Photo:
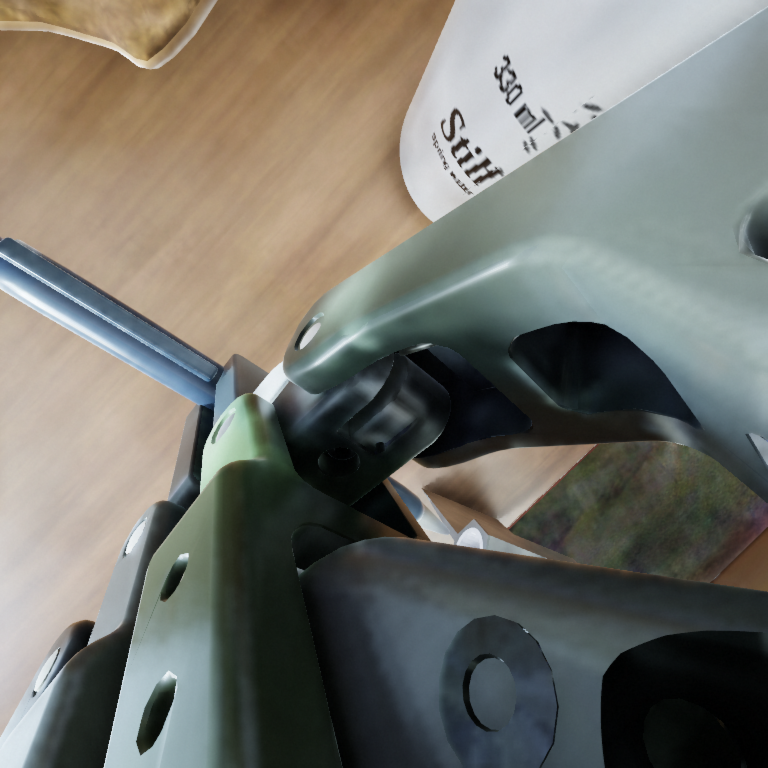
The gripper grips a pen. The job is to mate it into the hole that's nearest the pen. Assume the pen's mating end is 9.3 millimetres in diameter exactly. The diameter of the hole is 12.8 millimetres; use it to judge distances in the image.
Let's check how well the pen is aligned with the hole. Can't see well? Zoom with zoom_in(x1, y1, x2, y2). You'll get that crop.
zoom_in(370, 480, 510, 620)
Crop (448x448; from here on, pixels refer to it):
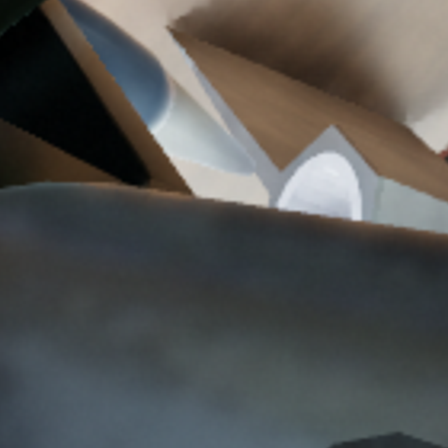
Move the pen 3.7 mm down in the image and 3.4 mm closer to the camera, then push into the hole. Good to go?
Not yet. Swing the pen's tail end 7° down in the image and 15° farther from the camera, pivoting on its leading end. Then make that move, and guide it straight in.
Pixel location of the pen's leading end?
[253, 170]
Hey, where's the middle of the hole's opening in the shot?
[311, 235]
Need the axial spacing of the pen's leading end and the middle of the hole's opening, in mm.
6.0 mm
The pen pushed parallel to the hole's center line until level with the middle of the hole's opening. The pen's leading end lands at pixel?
[304, 191]
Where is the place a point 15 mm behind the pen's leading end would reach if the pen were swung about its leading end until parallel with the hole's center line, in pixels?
[119, 117]
